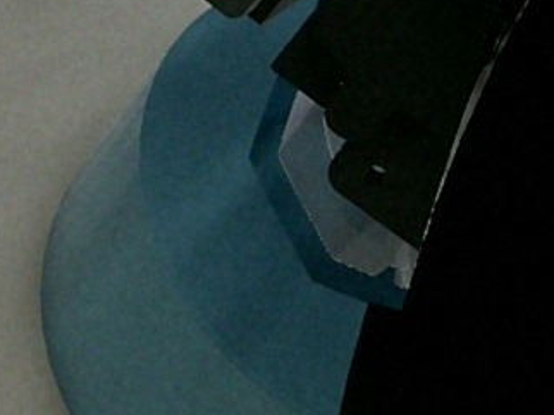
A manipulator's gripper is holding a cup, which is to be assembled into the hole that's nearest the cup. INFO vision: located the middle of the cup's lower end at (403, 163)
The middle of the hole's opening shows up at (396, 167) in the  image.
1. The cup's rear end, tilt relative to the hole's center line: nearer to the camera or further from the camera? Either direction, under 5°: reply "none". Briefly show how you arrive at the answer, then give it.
If it were straight, the cup would be seen about 47° from end-on
It's seen about 46° from end-on
Its rear end leans 47 - 46 = 1° nearer to the camera, so its leading end points further from the camera
So: none

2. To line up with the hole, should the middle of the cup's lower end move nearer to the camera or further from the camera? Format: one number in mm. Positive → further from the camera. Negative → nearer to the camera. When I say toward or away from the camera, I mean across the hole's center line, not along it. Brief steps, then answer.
Leading end at (403, 163), hole at (396, 167)
Gap along the axis ≈ 6.1 mm
Pushed straight in, it lands at (389, 177)
Its miss has a component of 11.9 px nearer to the camera
Scale that way ≈ 2.94 px/mm
Offset = 11.9 / 2.94 = 4.0 mm
So: +4.0

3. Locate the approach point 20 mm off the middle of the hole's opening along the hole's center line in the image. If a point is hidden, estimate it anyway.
(442, 123)
